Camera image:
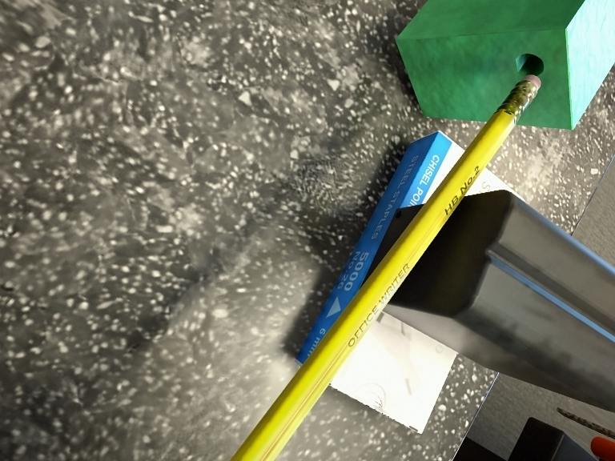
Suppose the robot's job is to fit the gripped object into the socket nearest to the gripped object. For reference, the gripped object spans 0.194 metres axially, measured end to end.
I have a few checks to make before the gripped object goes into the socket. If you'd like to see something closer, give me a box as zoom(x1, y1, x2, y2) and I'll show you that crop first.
zoom(495, 40, 615, 160)
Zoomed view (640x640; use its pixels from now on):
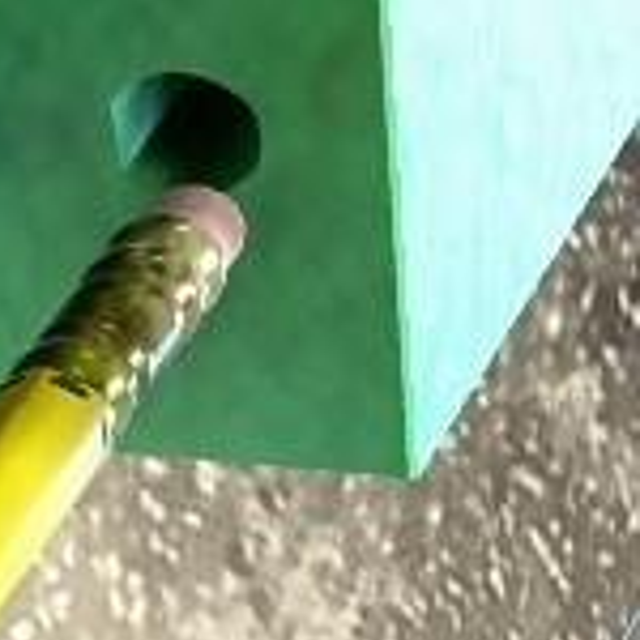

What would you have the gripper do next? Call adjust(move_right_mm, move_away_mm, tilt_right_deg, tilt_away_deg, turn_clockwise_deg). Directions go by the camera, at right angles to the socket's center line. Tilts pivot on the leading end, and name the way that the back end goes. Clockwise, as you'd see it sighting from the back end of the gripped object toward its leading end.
adjust(-3.8, -0.3, 2, 5, 0)

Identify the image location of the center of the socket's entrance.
[180, 137]

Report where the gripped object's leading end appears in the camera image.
[197, 222]

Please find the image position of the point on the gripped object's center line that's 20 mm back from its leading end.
[50, 420]

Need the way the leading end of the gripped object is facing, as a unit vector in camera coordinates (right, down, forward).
[0.62, -0.71, 0.33]

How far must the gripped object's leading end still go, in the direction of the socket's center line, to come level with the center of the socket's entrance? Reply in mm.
5 mm

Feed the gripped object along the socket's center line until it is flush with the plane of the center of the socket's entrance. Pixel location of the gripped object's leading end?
[234, 168]
